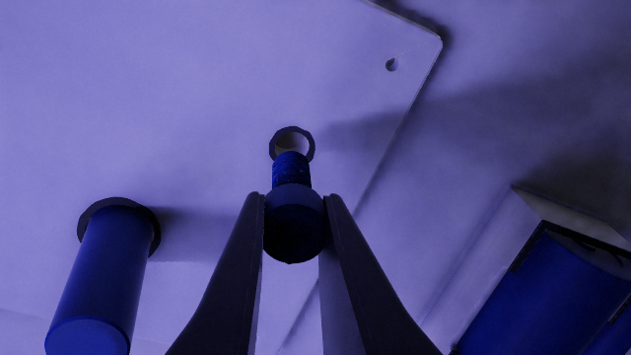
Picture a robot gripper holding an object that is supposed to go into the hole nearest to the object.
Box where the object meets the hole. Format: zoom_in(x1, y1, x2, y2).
zoom_in(190, 90, 370, 270)
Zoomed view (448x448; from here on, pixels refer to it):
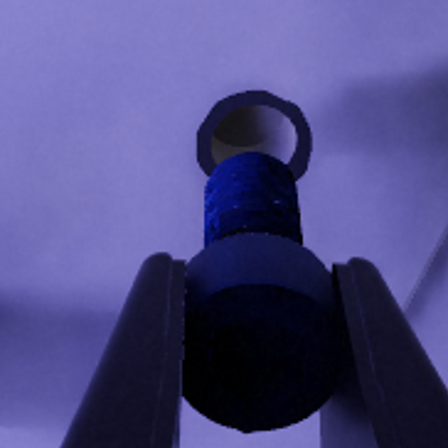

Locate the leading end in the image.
(251, 190)

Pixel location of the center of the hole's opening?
(254, 145)

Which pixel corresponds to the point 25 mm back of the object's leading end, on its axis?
(253, 338)

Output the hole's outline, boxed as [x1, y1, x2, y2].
[210, 105, 297, 184]

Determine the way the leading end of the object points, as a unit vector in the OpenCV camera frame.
[-0.04, -0.45, 0.89]

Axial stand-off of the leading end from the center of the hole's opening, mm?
17.0 mm

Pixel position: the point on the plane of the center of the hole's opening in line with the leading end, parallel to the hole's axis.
(231, 115)

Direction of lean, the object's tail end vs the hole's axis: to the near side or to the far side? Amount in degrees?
Near side, 2.1°

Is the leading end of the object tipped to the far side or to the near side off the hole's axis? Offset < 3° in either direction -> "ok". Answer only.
ok

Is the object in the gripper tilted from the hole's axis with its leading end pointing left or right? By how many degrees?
Right, 5.9°

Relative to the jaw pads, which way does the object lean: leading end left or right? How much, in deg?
Right, 0.9°

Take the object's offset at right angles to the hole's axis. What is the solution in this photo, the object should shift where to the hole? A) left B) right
B

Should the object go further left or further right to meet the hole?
right

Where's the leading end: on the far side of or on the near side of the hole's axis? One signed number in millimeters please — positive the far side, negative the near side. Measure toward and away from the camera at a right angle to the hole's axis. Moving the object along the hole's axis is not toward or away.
-3.8

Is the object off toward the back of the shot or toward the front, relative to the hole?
Toward the front
